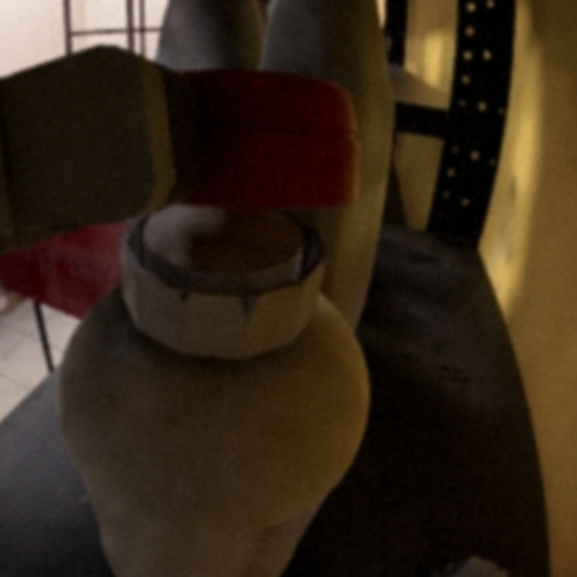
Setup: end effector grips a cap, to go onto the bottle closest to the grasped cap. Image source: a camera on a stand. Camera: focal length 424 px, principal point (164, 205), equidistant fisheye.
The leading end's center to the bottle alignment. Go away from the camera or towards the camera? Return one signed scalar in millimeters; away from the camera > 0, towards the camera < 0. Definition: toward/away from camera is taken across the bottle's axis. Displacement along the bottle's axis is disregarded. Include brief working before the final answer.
Leading end at (232, 190), bottle at (223, 230)
Gap along the axis ≈ 9.2 mm
Pushed straight on, it lands at (229, 235)
Its miss has a component of 5.0 px towards the camera
Scale that way ≈ 2.4 px/mm
Offset = 5.0 / 2.4 = 2.1 mm
Answer: +2.1
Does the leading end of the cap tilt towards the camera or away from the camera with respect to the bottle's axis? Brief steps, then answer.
If it were straight, the cap would be seen about 69° from end-on
It's seen about 84° from end-on
Its back end leans 84 - 69 = 15° away from the camera, so its leading end points towards the camera
Answer: towards
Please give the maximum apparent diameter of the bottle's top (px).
159 px
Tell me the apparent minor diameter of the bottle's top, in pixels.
74 px
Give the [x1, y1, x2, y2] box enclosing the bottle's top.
[144, 199, 303, 273]
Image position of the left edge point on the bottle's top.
(144, 225)
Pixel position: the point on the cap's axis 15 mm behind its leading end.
(234, 106)
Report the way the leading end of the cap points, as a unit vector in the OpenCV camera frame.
[-0.02, 0.99, 0.15]
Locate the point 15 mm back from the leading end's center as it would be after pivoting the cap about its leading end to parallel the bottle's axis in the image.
(235, 107)
